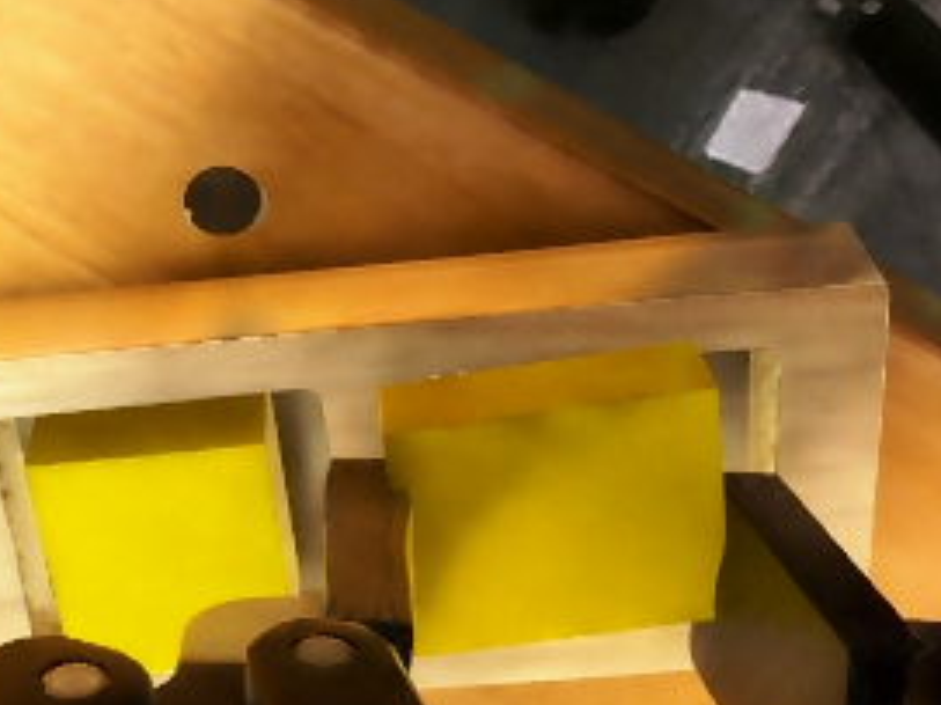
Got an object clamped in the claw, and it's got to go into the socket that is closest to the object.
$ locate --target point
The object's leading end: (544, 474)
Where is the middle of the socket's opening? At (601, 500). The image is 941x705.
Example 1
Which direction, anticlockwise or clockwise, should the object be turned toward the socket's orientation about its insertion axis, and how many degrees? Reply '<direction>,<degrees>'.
clockwise,3.5
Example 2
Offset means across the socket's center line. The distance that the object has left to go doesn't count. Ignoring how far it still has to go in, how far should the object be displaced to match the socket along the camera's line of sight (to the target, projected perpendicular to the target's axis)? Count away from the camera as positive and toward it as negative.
+17.8 mm
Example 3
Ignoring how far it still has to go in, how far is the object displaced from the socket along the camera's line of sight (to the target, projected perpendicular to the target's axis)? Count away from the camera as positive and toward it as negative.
-17.8 mm
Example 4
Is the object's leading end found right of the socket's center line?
No
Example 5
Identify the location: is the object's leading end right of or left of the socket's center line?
Left
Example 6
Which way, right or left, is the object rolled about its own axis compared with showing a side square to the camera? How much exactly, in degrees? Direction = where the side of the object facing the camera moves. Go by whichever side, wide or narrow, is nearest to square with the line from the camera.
Right, 7.9°
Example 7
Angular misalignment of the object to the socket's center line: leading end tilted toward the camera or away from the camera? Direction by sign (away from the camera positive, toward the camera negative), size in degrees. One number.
4.9
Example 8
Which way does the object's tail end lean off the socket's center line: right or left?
Right
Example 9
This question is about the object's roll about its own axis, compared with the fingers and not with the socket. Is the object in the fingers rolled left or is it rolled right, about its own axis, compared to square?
Left
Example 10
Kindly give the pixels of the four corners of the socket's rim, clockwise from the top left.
(420, 374), (778, 343), (770, 616), (442, 640)
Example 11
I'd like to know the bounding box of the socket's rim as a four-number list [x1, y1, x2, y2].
[420, 343, 778, 640]
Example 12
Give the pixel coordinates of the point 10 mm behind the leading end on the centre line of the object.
(559, 526)
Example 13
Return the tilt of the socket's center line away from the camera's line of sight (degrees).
37.6°
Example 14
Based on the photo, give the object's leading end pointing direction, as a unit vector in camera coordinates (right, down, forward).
[0.03, -0.36, 0.93]
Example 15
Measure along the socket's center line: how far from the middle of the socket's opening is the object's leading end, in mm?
16.9 mm
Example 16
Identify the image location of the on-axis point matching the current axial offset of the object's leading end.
(628, 594)
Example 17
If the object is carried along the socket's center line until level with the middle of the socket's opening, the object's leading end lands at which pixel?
(523, 385)
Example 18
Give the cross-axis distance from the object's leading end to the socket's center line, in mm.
18.5 mm
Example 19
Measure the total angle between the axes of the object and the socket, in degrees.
5.3°
